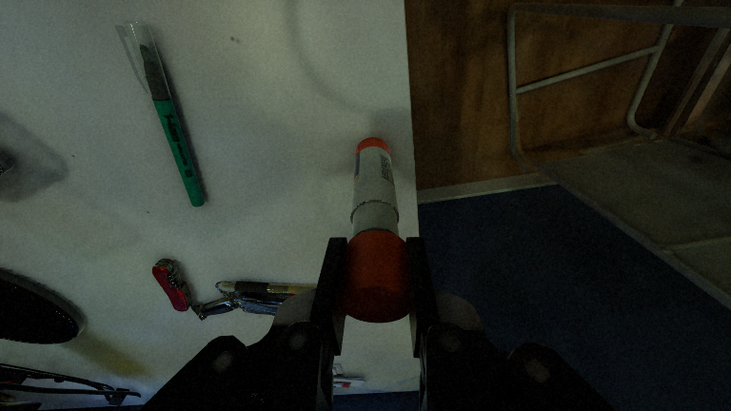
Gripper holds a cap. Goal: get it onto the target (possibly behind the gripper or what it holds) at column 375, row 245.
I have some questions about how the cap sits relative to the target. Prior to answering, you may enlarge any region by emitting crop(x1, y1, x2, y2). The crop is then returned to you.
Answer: crop(280, 160, 470, 350)
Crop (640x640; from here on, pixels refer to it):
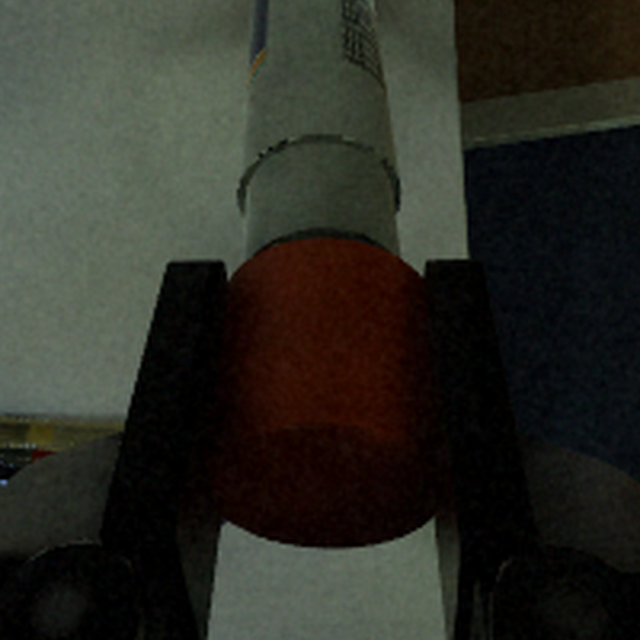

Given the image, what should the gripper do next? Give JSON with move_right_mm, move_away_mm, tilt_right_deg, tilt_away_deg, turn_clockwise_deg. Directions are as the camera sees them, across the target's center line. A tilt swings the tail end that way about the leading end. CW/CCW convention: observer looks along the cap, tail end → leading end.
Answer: {"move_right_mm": -0.6, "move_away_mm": 8.8, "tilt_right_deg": 3, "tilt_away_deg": -1, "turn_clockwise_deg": 0}

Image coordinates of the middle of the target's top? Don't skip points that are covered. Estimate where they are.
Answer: [322, 286]

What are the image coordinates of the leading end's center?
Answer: [327, 310]

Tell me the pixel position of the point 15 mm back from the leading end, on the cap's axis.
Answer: [324, 411]

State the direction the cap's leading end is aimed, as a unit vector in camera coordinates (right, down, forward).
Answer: [0.06, -0.65, 0.76]

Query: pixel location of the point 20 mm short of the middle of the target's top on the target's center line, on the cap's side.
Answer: [326, 402]

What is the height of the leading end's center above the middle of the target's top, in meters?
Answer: 0.012

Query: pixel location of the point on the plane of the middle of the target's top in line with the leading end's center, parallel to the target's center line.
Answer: [324, 244]

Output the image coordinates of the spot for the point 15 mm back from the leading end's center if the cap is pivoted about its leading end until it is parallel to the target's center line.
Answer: [331, 409]

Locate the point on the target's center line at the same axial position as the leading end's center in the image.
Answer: [324, 353]
